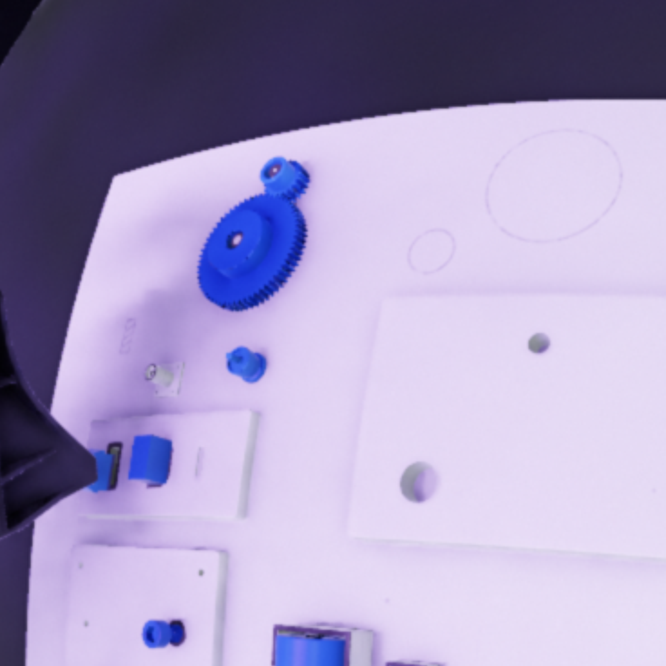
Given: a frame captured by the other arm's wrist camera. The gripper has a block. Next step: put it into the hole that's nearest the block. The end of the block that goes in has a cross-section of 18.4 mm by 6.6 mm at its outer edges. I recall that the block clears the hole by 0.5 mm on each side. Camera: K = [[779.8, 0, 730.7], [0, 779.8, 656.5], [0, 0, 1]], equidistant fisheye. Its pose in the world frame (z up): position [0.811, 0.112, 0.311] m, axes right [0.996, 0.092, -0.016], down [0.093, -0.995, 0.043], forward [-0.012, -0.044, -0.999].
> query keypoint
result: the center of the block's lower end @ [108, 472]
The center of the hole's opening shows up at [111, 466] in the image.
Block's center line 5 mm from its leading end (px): [101, 471]
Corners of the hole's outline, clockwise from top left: [110, 447], [119, 446], [113, 484], [104, 485]
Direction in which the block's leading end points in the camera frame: [0.03, -0.11, 0.99]
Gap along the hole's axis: 2 mm
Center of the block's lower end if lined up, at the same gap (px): [109, 465]
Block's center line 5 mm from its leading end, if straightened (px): [102, 471]
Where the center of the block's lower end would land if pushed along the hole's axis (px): [110, 472]

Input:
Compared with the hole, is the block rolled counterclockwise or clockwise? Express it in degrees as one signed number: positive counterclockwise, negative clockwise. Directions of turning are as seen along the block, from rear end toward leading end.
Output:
-6.7

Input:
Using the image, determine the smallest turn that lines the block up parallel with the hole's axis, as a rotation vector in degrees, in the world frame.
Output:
[-4, 0, 0]

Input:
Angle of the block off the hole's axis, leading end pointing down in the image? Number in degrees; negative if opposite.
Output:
-3.7

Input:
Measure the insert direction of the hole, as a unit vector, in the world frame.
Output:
[0.00, 0.00, -1.00]

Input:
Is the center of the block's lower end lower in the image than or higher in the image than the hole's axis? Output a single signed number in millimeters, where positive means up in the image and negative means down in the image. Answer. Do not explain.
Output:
-4

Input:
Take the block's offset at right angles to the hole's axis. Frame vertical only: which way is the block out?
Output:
Toward the bottom

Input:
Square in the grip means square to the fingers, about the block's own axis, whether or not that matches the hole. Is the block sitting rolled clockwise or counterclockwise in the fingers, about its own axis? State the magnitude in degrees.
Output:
Counterclockwise, 0.2 deg
